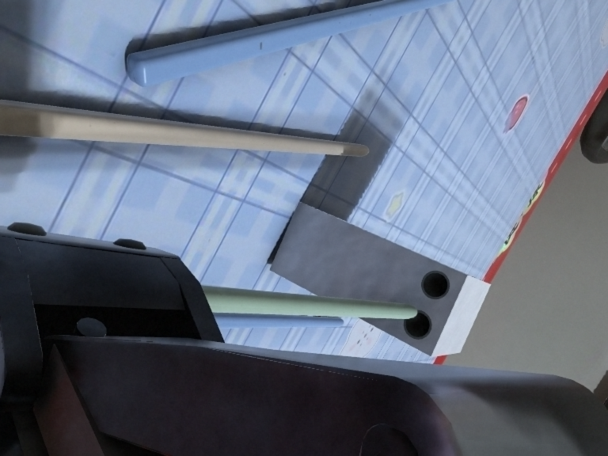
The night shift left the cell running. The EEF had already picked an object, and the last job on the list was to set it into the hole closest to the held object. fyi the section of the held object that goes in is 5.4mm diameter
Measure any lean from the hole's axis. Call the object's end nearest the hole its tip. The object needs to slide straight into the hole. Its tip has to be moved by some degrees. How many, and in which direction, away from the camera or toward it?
17.7 degrees, away from the camera.
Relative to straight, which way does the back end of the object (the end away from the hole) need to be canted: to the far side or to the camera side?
Camera side
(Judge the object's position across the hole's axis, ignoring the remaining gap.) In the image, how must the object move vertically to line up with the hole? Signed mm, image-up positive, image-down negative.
-4.4 mm
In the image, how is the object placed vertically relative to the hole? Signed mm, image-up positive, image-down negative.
+4.4 mm
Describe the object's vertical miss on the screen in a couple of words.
Too far up
